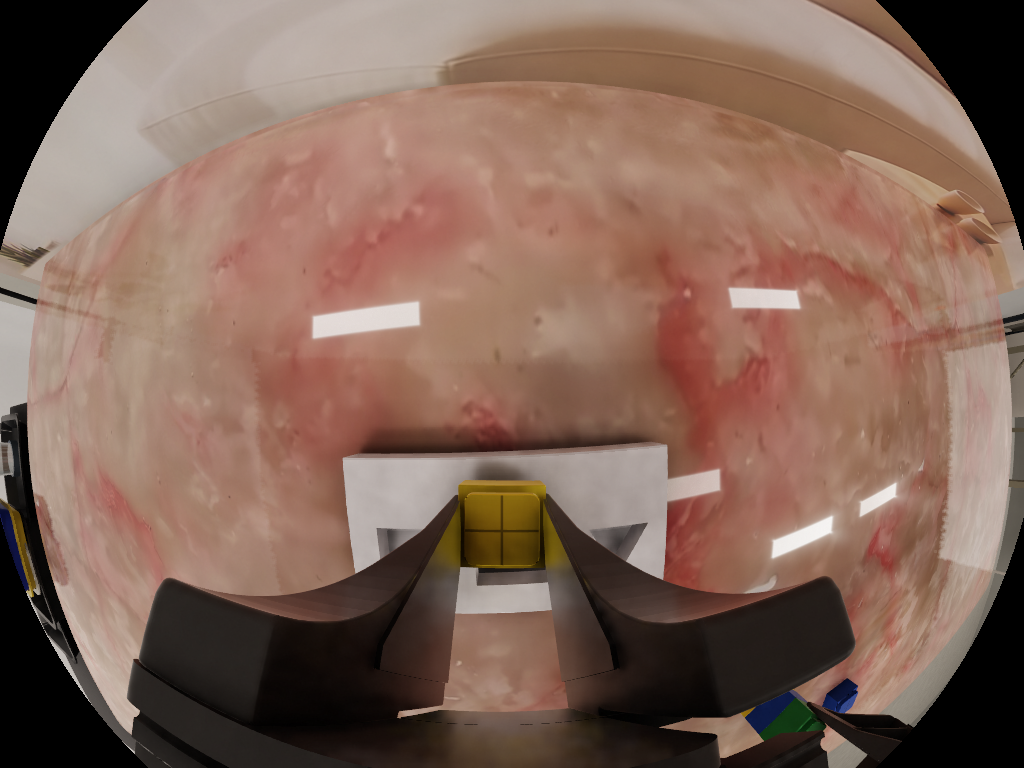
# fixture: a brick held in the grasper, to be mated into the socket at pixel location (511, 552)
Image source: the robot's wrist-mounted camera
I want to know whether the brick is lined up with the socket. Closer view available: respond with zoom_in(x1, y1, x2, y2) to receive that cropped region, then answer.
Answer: zoom_in(370, 340, 630, 600)
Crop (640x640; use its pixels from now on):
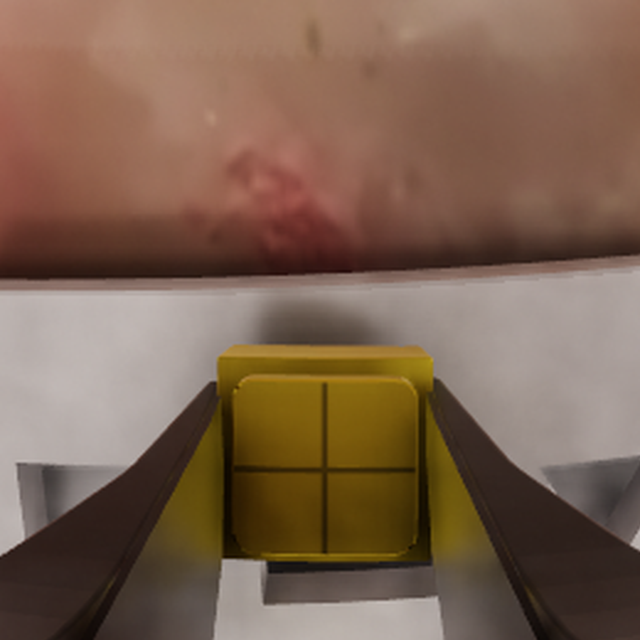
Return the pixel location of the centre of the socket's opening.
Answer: (348, 523)
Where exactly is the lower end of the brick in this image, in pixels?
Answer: (326, 438)
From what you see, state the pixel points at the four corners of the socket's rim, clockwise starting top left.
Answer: (251, 440), (437, 432), (441, 596), (262, 604)
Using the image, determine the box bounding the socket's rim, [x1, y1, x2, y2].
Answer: [251, 432, 441, 604]
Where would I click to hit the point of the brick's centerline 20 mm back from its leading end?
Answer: (324, 464)
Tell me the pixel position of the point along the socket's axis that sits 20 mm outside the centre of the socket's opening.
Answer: (351, 567)
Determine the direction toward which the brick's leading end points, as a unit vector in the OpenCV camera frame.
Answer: [-0.02, 0.17, 0.99]
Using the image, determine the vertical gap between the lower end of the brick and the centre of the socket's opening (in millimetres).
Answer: 8.7 mm
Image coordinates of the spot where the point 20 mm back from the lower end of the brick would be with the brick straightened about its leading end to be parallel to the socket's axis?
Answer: (326, 476)
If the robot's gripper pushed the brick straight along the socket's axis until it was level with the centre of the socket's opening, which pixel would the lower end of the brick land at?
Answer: (326, 424)
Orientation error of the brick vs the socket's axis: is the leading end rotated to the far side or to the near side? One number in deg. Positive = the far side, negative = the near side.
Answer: +5
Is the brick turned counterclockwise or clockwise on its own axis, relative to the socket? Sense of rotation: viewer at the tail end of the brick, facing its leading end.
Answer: clockwise
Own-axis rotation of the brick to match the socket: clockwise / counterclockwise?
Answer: counterclockwise
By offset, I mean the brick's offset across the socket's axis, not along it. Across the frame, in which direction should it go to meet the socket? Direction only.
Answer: right
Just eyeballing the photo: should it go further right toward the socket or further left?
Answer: It should go further right.
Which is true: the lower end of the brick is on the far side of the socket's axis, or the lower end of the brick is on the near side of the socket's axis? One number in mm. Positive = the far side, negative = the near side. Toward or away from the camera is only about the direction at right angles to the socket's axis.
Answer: -19.4
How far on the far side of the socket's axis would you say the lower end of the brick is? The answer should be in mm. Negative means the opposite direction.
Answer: -19.4
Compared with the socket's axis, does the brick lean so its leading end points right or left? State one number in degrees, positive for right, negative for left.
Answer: 0
